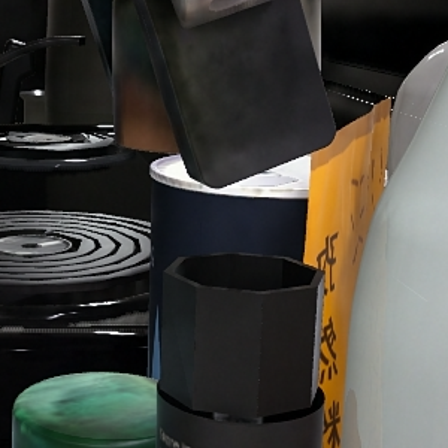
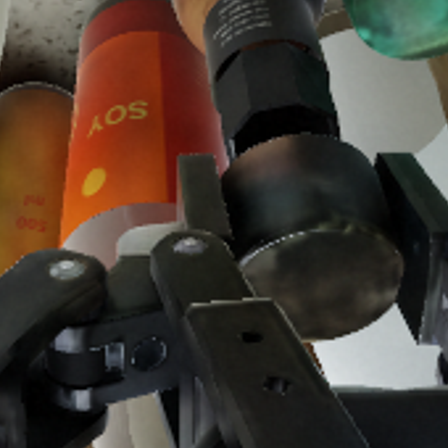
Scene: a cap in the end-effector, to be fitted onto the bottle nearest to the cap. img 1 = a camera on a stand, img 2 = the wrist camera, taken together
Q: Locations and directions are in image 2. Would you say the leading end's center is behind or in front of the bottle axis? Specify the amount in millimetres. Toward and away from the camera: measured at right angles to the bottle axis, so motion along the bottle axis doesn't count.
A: 7 mm in front

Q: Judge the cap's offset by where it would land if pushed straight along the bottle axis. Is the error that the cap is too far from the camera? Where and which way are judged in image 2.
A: No
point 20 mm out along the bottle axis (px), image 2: (296, 207)
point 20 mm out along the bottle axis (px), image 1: (248, 158)

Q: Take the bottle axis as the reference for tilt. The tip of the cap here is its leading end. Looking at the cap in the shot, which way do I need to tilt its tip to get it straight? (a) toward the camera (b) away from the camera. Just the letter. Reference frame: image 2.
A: a
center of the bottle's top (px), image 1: (243, 271)
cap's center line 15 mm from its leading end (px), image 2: (306, 250)
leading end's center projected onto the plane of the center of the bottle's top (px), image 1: (209, 275)
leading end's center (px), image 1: (214, 140)
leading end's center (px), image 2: (295, 196)

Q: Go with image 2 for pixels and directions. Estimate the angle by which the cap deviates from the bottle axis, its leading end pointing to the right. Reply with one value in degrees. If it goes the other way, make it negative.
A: 0
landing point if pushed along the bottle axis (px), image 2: (279, 123)
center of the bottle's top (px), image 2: (283, 145)
